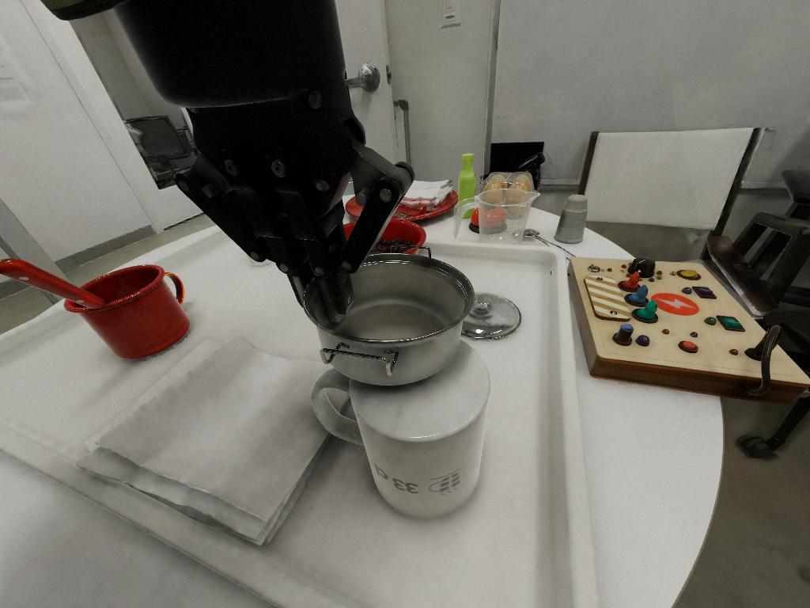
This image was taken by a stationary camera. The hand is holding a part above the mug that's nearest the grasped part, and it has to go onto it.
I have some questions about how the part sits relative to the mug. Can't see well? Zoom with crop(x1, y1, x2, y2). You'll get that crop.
crop(220, 210, 580, 570)
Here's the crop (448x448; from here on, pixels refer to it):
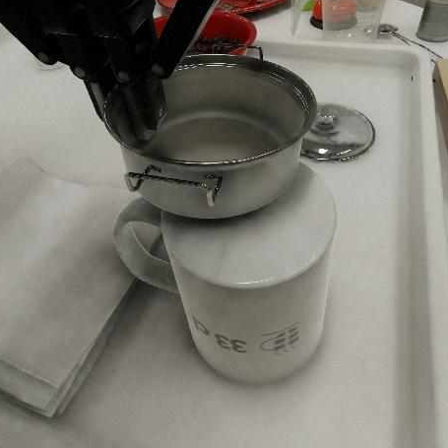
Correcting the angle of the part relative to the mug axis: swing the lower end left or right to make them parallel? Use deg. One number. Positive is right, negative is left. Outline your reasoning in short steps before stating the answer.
Lower end at [213, 159]
30 mm back along its center line: [211, 111]
If it were straight, that would be at [206, 113]
The difference has a component of 5.1 px right
At about 2.05 px/mm, that's 5.1 / 2.05 = 2.5 mm
Its upper end leans asin(2.5 / 30) = 5° that way, so its lower end points left
Final answer: 5
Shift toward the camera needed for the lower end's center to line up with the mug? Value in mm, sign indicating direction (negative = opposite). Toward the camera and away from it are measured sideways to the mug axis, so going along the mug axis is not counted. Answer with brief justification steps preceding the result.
Lower end at [213, 159], mug at [247, 204]
Gap along the axis ≈ 3.6 mm
Pushed straight on, it lands at [213, 164]
Its miss has a component of 43.8 px away from the camera
Scale that way ≈ 1.42 px/mm
Offset = 43.8 / 1.42 = 30.8 mm
Final answer: 30.8
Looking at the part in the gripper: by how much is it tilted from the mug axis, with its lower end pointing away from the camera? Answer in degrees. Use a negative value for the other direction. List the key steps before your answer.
If it were straight, the part would be seen about 48° from end-on
It's seen about 51° from end-on
Its upper end leans 51 - 48 = 3° away from the camera, so its lower end points toward the camera
Final answer: -3
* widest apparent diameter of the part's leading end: 161 px
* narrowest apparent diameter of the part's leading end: 104 px
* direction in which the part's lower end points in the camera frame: [0.00, 0.84, 0.55]
